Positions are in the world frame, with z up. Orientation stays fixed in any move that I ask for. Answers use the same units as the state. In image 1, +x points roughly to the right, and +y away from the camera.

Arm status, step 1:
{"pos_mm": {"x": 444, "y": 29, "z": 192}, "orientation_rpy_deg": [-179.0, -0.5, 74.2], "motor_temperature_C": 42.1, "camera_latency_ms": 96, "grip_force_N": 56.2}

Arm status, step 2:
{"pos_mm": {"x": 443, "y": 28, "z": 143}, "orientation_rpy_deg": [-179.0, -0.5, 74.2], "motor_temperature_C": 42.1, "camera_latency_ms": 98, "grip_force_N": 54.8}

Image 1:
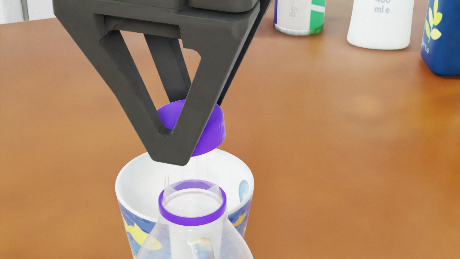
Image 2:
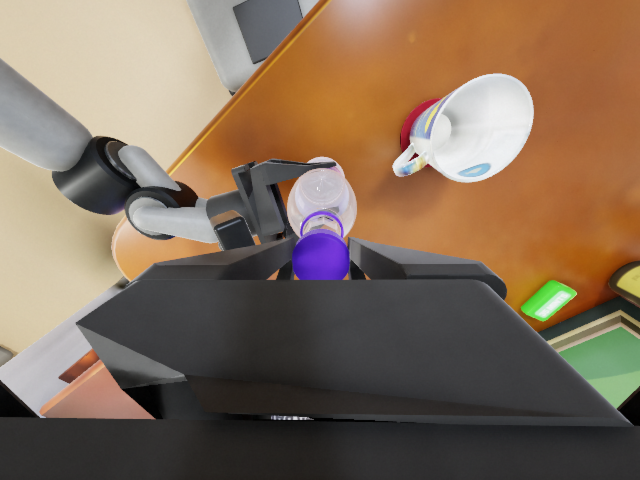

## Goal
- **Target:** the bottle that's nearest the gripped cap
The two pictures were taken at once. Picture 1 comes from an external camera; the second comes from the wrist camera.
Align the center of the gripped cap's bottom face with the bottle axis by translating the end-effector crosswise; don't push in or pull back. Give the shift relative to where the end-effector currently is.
{"x": 1, "y": 0, "z": 0}
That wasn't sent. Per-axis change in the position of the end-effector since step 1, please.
{"x": -1, "y": -1, "z": -49}
